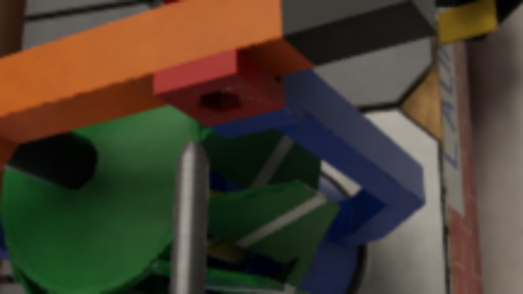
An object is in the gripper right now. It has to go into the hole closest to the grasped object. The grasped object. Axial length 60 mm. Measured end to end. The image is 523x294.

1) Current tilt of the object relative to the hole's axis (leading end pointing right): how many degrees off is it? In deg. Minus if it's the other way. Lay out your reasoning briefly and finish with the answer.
Leading end at (193, 143)
20 mm back along its center line: (189, 245)
If it were straight, that would be at (193, 249)
The difference has a component of 3.8 px left
At about 5.7 px/mm, that's 3.8 / 5.7 = 0.7 mm
Its back end leans asin(0.7 / 20) = 2° that way, so its leading end points right
Final answer: +2

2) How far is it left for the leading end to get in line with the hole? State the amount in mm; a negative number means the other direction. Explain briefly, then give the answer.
Leading end at (193, 143), hole at (219, 102)
Gap along the axis ≈ 8.8 mm
Pushed straight in, it lands at (193, 100)
Its miss has a component of 26.2 px left
Scale that way ≈ 5.33 px/mm
Offset = 26.2 / 5.33 = 4.9 mm
Final answer: -4.9

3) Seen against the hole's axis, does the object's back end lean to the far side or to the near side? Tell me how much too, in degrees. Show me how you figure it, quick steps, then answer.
If it were straight, the object would be seen about 69° from end-on
It's seen about 63° from end-on
Its back end leans 69 - 63 = 6° to the near side, so its leading end points to the far side
Final answer: 6° to the near side

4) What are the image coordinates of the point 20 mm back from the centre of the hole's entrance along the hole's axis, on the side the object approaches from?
(220, 203)
